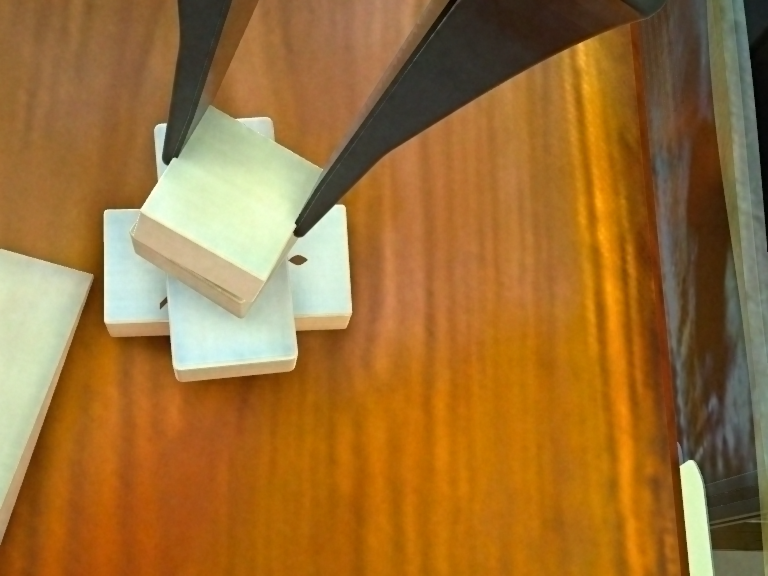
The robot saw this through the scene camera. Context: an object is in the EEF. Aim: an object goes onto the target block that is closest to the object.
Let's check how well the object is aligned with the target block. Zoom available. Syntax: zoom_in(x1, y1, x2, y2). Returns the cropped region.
zoom_in(70, 40, 440, 410)
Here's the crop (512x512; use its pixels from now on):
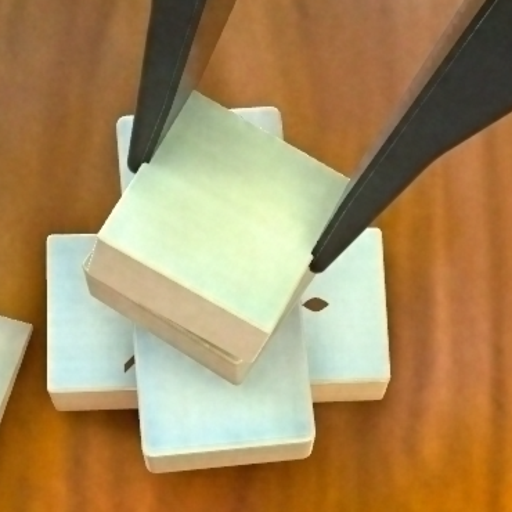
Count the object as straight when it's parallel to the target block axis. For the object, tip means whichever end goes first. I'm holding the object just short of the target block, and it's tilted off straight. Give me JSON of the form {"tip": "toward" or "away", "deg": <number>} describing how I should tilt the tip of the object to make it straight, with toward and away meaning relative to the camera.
{"tip": "away", "deg": 3.6}
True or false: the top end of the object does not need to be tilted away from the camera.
True
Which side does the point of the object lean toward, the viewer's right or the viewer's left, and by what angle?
The viewer's left, 11.1°
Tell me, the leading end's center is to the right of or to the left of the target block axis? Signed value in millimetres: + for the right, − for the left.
0
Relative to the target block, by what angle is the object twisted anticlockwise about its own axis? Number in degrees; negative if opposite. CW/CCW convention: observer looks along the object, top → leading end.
5.1
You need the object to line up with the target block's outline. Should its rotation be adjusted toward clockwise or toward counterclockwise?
It should be adjusted toward clockwise.
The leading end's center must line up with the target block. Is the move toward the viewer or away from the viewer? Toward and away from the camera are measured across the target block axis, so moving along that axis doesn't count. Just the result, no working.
Away
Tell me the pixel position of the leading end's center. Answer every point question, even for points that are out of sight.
(212, 245)
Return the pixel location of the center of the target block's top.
(211, 242)
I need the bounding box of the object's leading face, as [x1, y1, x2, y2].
[84, 129, 332, 366]
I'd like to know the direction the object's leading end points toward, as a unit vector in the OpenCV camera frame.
[-0.31, 0.34, 0.89]
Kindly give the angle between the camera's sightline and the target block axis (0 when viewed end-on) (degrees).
19.5
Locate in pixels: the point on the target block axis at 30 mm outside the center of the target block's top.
(209, 172)
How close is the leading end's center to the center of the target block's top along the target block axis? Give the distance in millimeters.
7 mm
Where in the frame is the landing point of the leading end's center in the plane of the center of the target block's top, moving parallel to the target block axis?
(212, 259)
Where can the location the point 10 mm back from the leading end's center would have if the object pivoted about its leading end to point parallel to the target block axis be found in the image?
(211, 223)
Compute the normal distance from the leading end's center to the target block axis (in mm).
3
